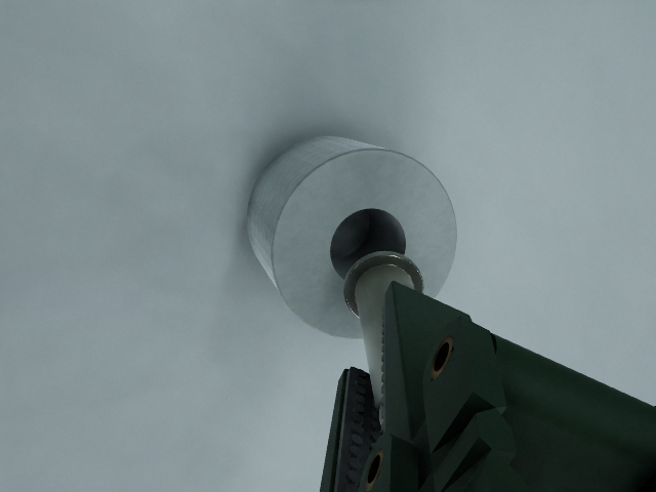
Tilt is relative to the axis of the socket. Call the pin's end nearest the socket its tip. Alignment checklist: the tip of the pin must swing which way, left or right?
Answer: left

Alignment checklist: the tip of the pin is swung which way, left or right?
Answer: right

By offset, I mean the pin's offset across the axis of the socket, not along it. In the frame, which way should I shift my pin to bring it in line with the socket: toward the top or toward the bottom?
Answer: top

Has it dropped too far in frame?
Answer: Yes

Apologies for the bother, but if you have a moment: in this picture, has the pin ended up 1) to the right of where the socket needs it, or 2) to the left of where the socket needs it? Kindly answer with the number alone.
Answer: 2

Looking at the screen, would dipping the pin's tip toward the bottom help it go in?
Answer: Yes

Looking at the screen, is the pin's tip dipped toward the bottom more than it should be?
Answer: No
